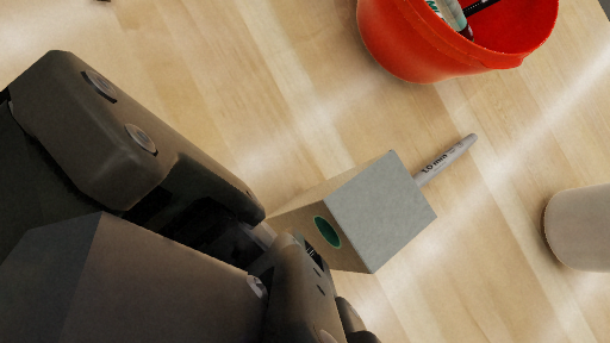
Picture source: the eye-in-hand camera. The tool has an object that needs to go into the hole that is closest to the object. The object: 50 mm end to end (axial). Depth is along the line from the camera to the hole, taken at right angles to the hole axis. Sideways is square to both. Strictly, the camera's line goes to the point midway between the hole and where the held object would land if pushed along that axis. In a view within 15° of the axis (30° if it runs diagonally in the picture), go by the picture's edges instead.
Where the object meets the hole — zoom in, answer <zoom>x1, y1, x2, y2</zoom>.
<zoom>280, 180, 400, 300</zoom>
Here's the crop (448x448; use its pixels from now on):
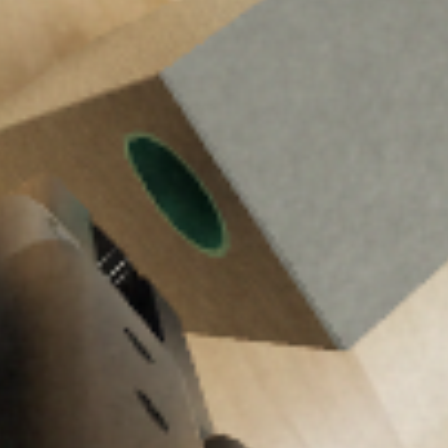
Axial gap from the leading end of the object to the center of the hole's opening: 10.6 mm
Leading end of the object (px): [103, 250]
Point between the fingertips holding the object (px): [35, 310]
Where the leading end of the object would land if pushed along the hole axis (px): [176, 194]
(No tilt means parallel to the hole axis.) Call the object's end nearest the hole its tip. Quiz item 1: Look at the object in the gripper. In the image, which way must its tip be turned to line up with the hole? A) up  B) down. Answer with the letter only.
B
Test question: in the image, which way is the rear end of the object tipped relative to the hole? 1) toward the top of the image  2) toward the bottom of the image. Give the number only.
2
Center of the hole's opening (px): [174, 191]
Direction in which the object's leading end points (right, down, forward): [0.70, -0.61, 0.38]
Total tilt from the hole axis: 7 degrees
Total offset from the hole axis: 0.4 mm
